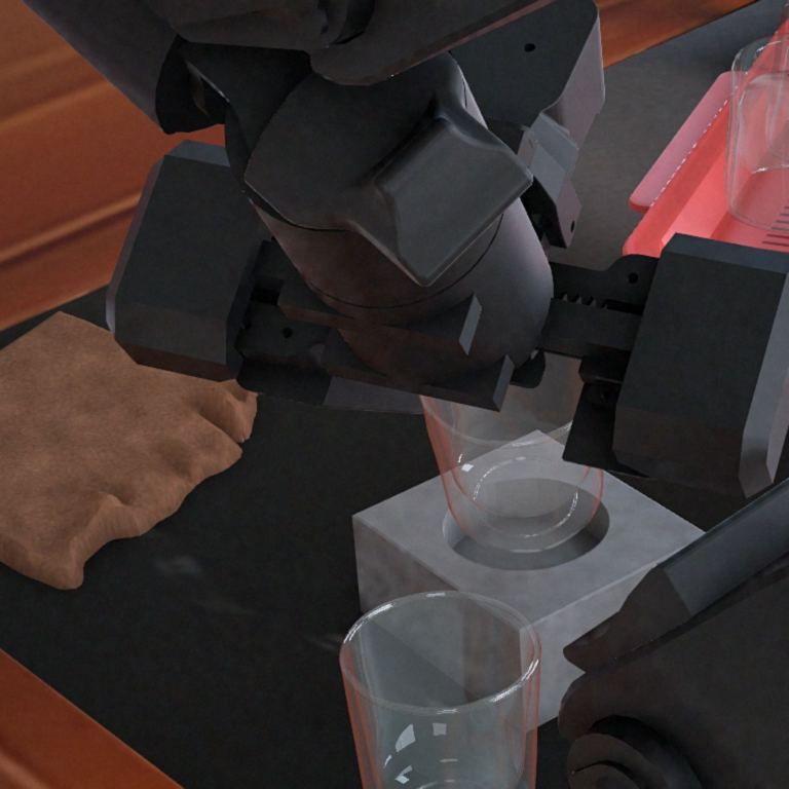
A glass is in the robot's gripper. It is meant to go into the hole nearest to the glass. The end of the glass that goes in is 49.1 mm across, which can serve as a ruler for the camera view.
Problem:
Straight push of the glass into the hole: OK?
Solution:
No. Swing the glass's tail end 2° right and 18° to the far side, pivoting on its lower end. Shift the glass 1.3 mm to the near side. Then slide it straight in.
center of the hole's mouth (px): (525, 523)
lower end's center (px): (525, 498)
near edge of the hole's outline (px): (528, 571)
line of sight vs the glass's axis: 39°
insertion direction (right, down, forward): [0.07, 0.86, 0.51]
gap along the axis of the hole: 8.4 mm
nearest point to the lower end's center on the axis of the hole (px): (524, 500)
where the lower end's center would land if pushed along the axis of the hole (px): (526, 521)
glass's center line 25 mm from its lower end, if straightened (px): (522, 428)
